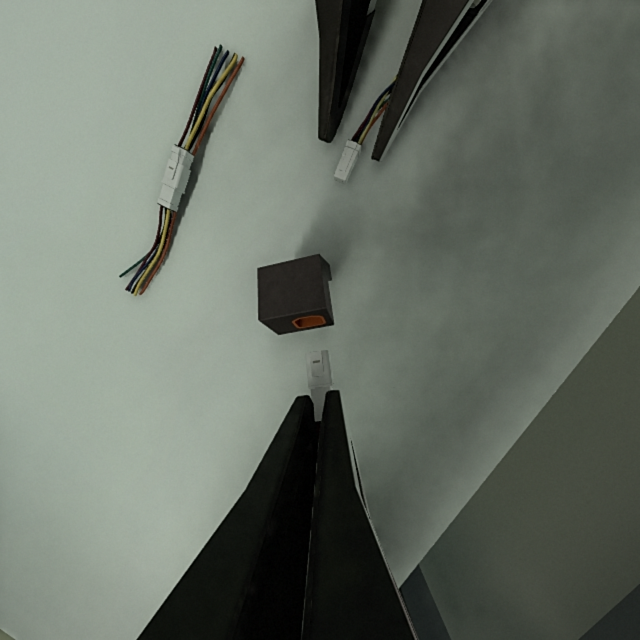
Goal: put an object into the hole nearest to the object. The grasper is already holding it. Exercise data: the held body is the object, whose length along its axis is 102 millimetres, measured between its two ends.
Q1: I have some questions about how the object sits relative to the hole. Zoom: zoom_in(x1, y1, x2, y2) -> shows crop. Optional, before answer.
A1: zoom_in(250, 280, 360, 390)
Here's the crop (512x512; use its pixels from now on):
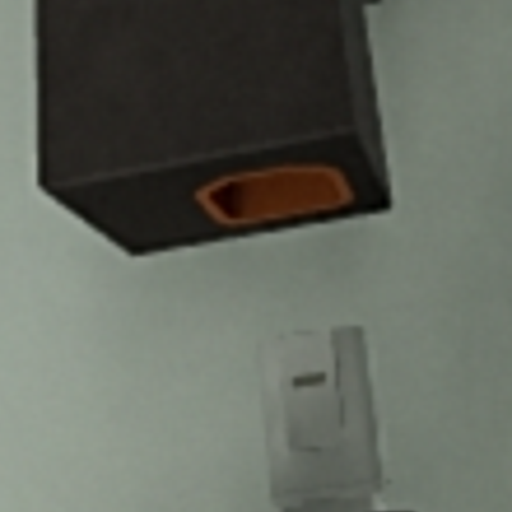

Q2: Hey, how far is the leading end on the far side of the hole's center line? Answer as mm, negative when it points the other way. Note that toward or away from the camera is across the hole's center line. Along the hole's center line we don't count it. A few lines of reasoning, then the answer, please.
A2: Leading end at (315, 340), hole at (276, 197)
Gap along the axis ≈ 14.3 mm
Pushed straight in, it lands at (299, 194)
Its miss has a component of 0.4 px nearer to the camera
Scale that way ≈ 3.74 px/mm
Offset = 0.4 / 3.74 = 0.1 mm
=> -0.1

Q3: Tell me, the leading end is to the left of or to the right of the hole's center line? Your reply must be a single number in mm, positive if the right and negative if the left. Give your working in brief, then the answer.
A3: Leading end at (315, 340), hole at (276, 197)
Gap along the axis ≈ 14.3 mm
Pushed straight in, it lands at (299, 194)
Its miss has a component of 23.2 px to the right
Scale that way ≈ 10.44 px/mm
Offset = 23.2 / 10.44 = 2.2 mm
=> +2.2

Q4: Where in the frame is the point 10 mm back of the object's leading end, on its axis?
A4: (327, 452)

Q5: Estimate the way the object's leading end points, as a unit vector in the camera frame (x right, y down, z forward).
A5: [-0.11, -0.93, 0.34]

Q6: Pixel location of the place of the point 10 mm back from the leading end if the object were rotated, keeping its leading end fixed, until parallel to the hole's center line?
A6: (328, 452)

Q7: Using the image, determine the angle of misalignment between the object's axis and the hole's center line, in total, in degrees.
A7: 1
